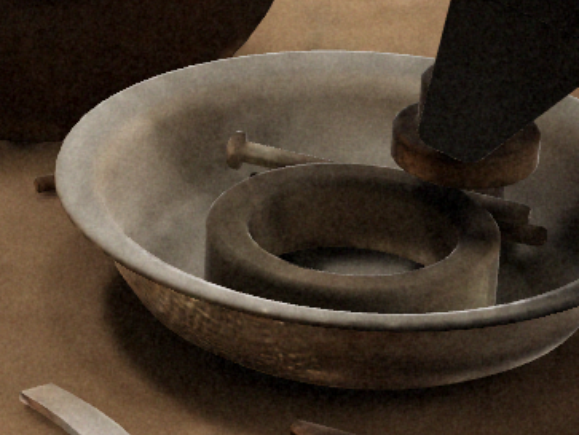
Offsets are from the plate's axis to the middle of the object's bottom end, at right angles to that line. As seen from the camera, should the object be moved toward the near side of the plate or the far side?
near

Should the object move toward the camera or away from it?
toward

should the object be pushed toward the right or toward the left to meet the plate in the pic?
toward the left

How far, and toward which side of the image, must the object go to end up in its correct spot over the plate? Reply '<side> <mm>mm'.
left 16.1mm
